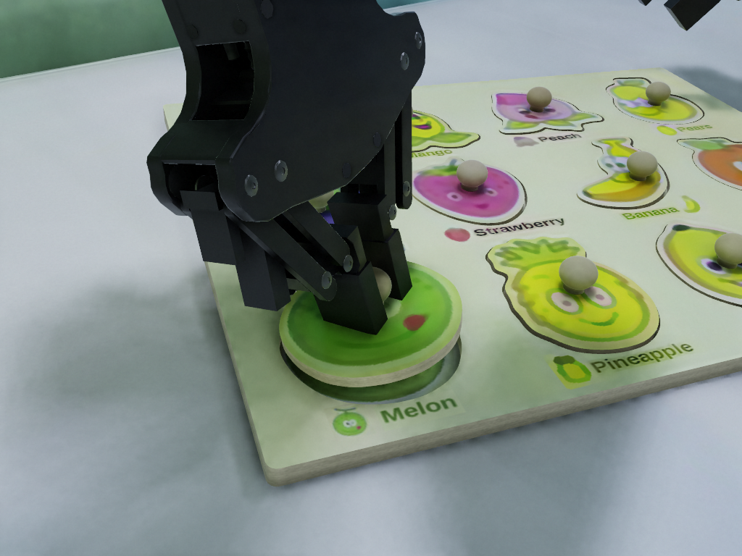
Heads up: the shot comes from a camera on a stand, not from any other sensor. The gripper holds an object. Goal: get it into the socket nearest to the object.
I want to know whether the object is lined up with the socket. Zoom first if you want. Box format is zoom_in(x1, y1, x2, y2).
zoom_in(250, 170, 590, 510)
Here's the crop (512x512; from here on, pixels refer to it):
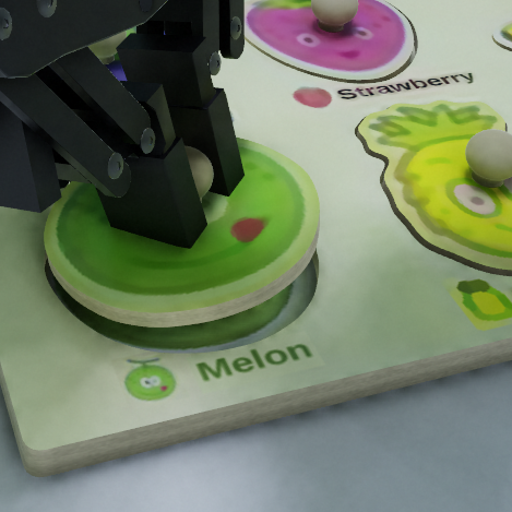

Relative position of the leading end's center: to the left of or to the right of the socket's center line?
Left

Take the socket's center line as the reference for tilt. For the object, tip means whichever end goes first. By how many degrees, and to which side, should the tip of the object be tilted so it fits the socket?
10° to the left

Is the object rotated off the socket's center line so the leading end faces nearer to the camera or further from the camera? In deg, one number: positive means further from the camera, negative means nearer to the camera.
2

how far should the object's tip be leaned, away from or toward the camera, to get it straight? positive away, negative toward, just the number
-2°

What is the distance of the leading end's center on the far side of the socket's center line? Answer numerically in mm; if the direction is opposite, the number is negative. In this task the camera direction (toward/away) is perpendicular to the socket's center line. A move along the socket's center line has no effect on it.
0.4

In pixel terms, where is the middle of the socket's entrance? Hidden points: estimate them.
(171, 236)

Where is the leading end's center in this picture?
(170, 210)

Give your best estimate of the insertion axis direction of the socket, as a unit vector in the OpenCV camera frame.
[-0.07, 0.80, 0.60]

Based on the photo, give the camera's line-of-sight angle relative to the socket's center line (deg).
49

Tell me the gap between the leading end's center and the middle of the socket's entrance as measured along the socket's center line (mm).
6.6

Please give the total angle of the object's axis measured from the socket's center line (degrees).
10
